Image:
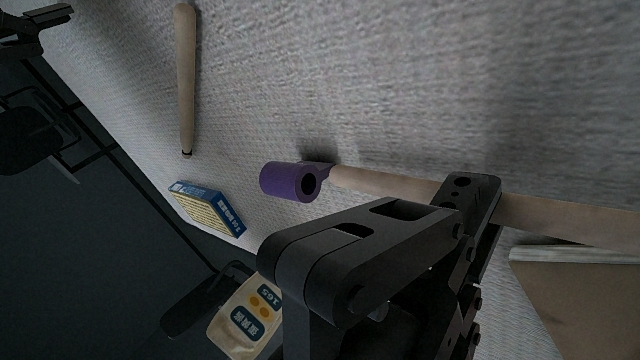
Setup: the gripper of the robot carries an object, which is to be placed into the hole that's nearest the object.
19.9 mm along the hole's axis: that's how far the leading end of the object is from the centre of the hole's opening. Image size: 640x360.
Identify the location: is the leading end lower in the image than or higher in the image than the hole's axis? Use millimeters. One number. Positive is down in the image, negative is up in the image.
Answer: -9

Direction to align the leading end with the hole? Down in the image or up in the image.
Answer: down

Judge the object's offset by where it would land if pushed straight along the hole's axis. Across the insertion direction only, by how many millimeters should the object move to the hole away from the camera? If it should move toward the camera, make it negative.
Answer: -3 mm

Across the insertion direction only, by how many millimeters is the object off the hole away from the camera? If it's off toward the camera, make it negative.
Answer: +3 mm

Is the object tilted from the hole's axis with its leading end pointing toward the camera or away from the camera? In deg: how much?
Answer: away, 4.2°

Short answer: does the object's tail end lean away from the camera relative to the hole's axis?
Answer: no

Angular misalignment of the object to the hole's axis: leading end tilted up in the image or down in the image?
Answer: up

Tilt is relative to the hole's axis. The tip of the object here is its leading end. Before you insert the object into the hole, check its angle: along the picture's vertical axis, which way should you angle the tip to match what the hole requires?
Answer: Down

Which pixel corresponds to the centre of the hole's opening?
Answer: (308, 184)

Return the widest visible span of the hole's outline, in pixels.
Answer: 22 px

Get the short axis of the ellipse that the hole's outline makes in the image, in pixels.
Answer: 15 px

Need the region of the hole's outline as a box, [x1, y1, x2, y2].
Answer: [300, 172, 316, 195]

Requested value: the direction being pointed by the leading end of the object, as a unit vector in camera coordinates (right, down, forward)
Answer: [-0.69, -0.15, 0.71]

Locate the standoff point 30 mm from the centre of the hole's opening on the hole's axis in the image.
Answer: (341, 189)

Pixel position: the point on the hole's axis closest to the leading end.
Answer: (329, 187)

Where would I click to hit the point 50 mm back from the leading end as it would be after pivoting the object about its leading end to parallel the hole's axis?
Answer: (401, 182)

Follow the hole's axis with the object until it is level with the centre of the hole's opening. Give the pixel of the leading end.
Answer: (312, 171)
